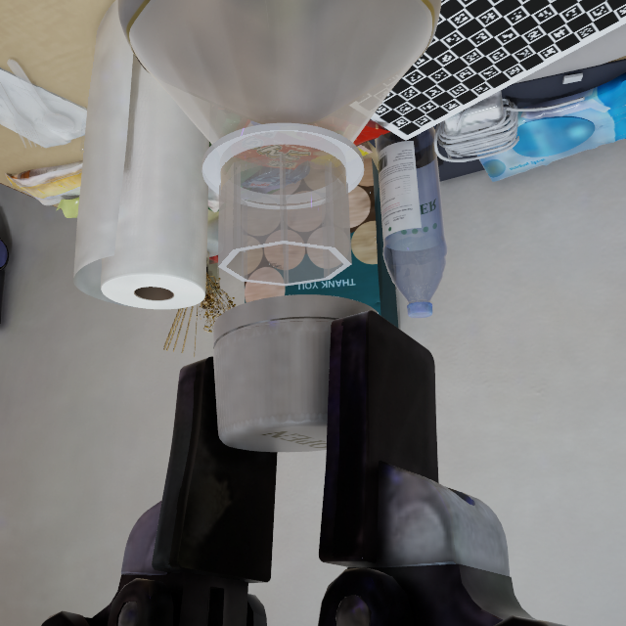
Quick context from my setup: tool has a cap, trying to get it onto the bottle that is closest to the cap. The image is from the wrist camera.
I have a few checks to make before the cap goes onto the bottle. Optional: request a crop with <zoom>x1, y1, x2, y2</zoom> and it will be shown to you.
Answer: <zoom>130, 80, 500, 450</zoom>
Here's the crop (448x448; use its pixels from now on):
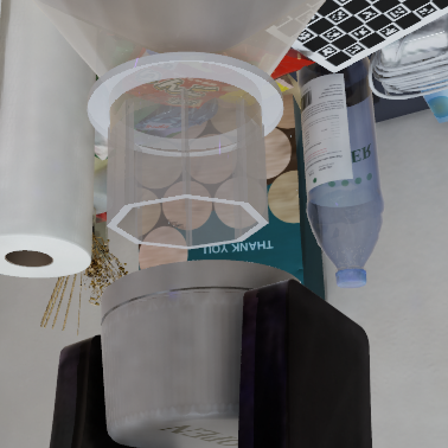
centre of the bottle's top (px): (188, 224)
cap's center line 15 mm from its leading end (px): (207, 394)
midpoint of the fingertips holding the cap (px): (210, 334)
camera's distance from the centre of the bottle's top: 12.6 cm
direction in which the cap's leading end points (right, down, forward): [-0.05, -0.94, 0.34]
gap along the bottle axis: 12.8 mm
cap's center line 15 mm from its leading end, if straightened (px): (205, 395)
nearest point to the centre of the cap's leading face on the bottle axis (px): (189, 301)
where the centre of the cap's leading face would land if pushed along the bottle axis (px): (201, 219)
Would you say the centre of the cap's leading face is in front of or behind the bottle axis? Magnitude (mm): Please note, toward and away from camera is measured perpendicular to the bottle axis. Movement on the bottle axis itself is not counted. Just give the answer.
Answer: 2.3 mm in front
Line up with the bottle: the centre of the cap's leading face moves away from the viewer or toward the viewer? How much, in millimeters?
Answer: 2.3 mm away
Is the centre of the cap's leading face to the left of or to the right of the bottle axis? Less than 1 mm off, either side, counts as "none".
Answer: right
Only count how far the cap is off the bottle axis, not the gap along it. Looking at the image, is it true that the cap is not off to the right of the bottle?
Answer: No
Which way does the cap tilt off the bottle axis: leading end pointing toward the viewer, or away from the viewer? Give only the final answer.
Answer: away
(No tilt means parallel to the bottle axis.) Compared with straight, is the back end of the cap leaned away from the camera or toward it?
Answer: Toward the camera
